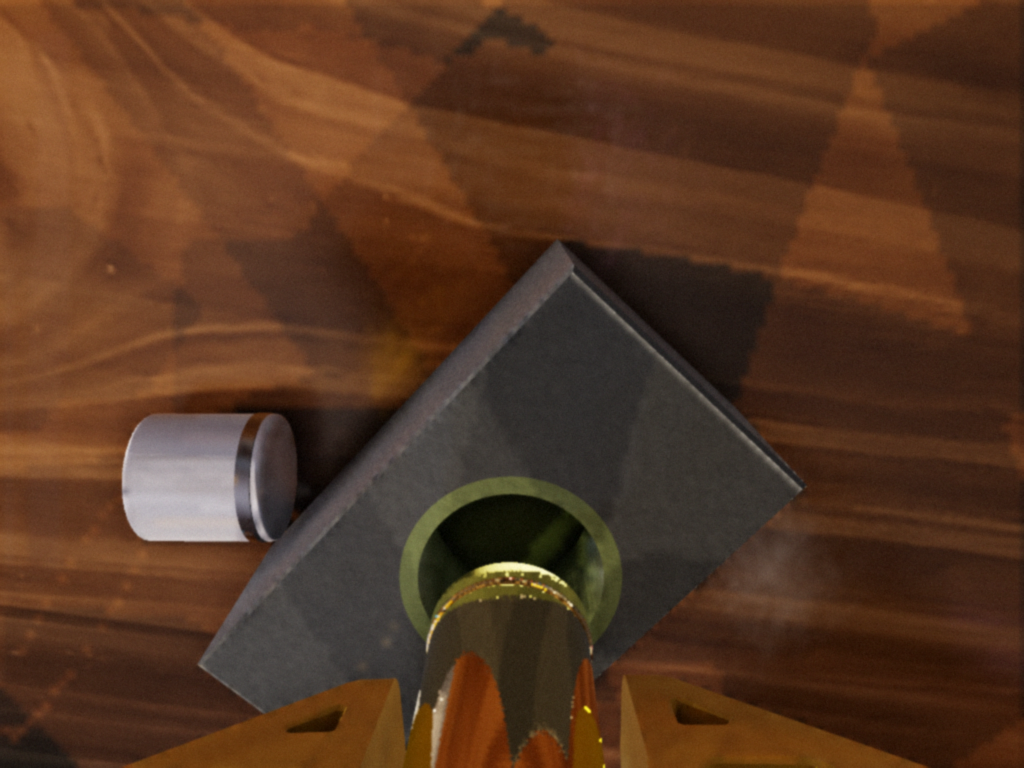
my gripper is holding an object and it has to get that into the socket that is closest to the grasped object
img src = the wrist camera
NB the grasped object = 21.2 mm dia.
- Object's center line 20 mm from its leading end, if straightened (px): (510, 739)
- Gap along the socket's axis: 8.3 mm
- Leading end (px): (510, 635)
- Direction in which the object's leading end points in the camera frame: [0.01, -0.25, 0.97]
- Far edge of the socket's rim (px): (510, 662)
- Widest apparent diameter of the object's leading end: 161 px
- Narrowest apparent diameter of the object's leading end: 142 px
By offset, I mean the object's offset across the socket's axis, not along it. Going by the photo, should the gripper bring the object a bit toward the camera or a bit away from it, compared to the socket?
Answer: A bit toward the camera, 3.5 mm.
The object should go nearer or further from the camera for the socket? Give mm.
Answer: Nearer, 3.5 mm.
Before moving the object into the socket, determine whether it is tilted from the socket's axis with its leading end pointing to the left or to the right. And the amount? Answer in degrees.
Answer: Right, 1 degree
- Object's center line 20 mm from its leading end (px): (506, 737)
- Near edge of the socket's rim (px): (510, 494)
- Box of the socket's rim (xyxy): [418, 494, 603, 661]
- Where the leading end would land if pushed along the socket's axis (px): (510, 603)
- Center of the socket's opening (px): (510, 580)
